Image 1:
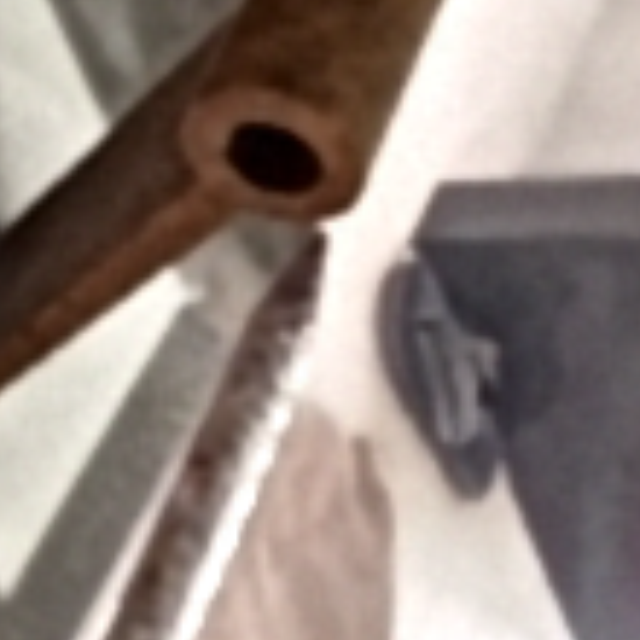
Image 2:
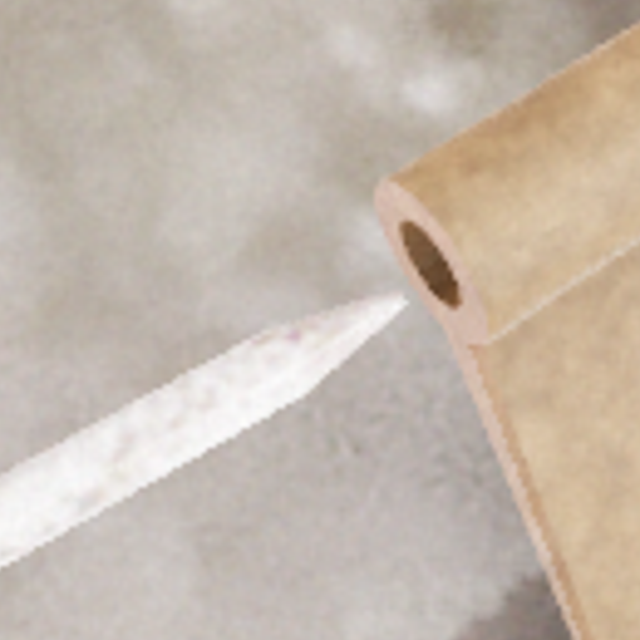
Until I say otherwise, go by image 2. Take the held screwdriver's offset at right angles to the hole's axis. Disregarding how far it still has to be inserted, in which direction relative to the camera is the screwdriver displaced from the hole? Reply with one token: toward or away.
toward
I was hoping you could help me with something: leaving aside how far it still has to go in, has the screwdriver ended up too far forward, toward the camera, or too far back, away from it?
forward
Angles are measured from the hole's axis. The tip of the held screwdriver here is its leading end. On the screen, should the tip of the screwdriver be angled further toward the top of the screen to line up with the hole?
Yes
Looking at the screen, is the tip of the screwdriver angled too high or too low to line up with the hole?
Too low
